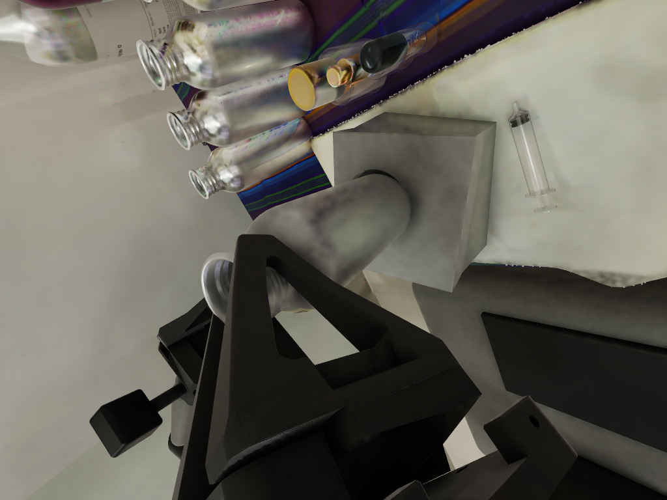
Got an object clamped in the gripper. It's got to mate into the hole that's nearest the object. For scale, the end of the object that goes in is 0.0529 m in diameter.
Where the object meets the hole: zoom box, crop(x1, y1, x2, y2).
crop(210, 90, 510, 390)
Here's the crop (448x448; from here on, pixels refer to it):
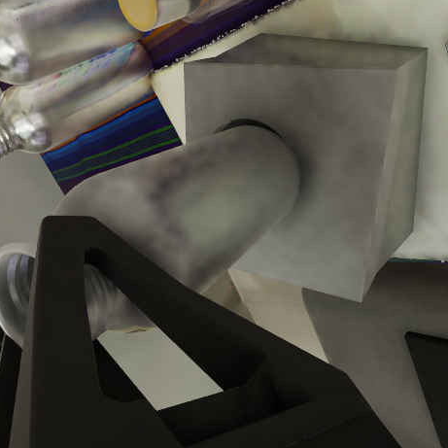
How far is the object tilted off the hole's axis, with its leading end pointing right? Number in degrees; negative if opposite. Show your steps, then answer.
Leading end at [250, 177]
50 mm back along its center line: [208, 203]
If it were straight, that would be at [202, 209]
The difference has a component of 5.8 px right
At about 2.07 px/mm, that's 5.8 / 2.07 = 2.8 mm
Its rear end leans asin(2.8 / 50) = 3° that way, so its leading end points left
Final answer: -3
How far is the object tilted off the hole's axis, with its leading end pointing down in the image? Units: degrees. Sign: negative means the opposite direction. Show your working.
Leading end at [250, 177]
50 mm back along its center line: [208, 203]
If it were straight, that would be at [202, 209]
The difference has a component of 6.8 px up in the image
At about 2.15 px/mm, that's 6.8 / 2.15 = 3.2 mm
Its rear end leans asin(3.2 / 50) = 4° that way, so its leading end points down in the image
Final answer: 4
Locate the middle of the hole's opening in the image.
[246, 169]
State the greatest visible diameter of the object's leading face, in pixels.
101 px
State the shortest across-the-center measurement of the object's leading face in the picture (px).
93 px
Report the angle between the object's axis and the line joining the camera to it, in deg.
25°
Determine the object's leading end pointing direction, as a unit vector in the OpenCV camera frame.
[0.48, -0.34, 0.81]
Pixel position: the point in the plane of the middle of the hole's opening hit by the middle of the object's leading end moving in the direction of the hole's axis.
[258, 172]
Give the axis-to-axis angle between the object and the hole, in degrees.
5°
